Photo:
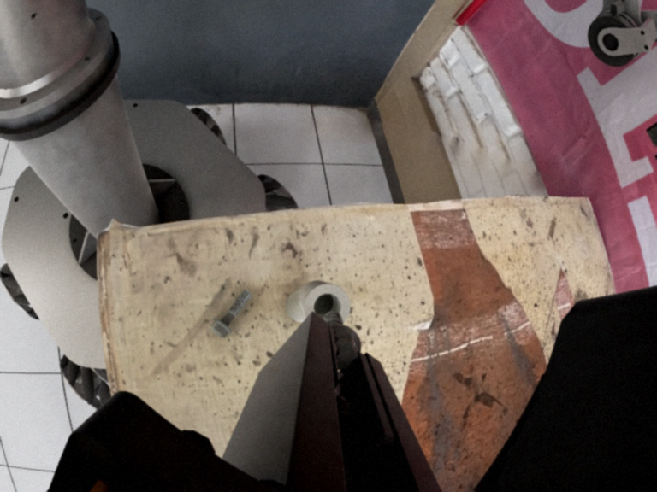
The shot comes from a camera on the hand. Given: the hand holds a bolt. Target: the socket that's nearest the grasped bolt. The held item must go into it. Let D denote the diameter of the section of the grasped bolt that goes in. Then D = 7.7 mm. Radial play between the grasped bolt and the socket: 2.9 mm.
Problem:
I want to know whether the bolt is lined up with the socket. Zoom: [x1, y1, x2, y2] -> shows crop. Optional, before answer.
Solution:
[270, 260, 370, 360]
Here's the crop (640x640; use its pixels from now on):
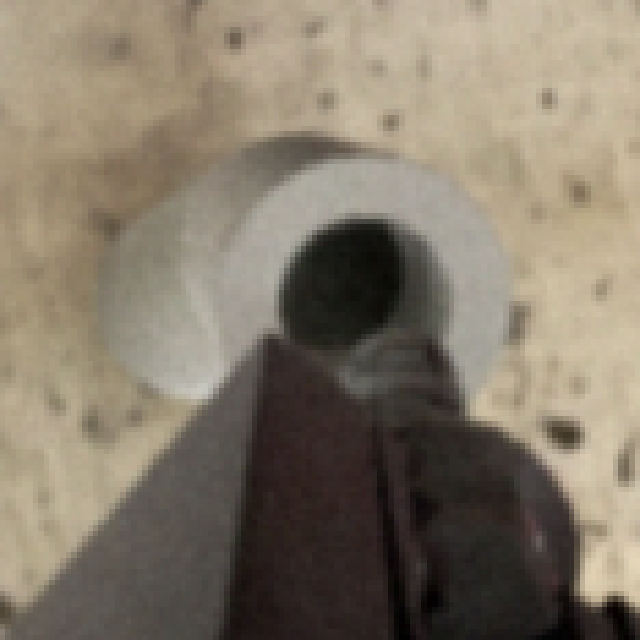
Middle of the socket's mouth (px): (365, 303)
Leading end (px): (398, 384)
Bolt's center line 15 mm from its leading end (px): (412, 459)
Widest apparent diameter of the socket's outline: 175 px
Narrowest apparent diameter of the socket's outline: 171 px
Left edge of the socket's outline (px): (278, 304)
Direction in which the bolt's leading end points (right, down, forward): [-0.04, -0.07, 1.00]
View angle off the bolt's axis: 18°
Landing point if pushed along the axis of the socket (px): (344, 334)

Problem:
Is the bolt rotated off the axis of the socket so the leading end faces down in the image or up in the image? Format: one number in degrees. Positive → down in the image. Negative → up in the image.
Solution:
-8

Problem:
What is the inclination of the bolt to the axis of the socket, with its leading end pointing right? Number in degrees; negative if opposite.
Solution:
6

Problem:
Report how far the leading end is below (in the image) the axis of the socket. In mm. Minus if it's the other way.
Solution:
2

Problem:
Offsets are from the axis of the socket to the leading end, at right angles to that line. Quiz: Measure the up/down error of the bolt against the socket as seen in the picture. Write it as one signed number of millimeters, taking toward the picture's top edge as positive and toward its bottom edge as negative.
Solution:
-2 mm
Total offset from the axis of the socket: 3 mm
